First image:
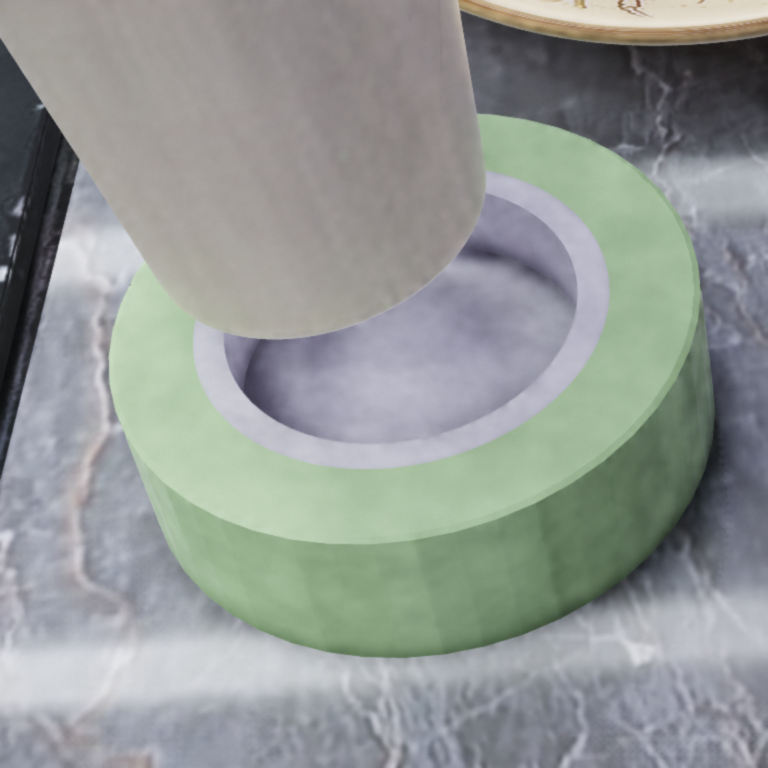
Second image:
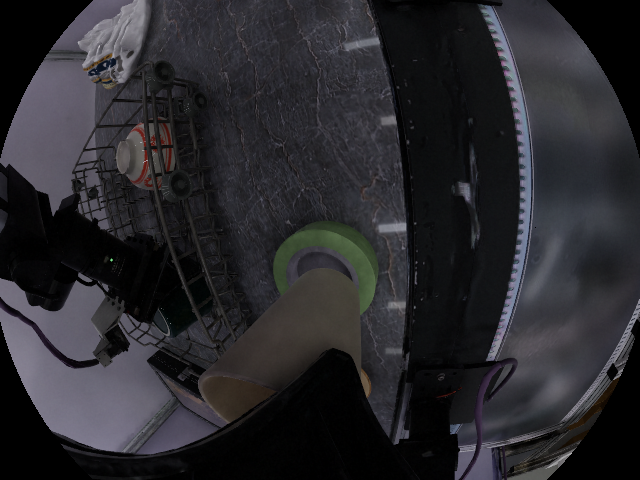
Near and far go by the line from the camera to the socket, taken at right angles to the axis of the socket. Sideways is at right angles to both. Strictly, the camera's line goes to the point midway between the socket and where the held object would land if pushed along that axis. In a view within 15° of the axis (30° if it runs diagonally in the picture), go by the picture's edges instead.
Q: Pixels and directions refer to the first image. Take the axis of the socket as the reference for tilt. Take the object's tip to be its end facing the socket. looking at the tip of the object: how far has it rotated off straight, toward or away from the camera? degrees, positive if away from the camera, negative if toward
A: -2°
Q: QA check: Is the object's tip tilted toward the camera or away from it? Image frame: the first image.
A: The tip is tilted 2° toward the camera.
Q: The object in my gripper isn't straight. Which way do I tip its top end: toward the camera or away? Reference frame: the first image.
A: Toward the camera.
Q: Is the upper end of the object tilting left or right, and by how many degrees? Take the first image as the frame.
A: Left, 5 degrees
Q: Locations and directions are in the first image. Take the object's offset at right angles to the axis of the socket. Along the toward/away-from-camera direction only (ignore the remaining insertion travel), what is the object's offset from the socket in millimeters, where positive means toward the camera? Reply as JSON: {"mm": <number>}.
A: {"mm": -8}
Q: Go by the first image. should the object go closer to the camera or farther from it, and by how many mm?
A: closer to the camera, 8 mm
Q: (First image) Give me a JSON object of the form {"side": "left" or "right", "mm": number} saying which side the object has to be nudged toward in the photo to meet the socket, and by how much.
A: {"side": "right", "mm": 9}
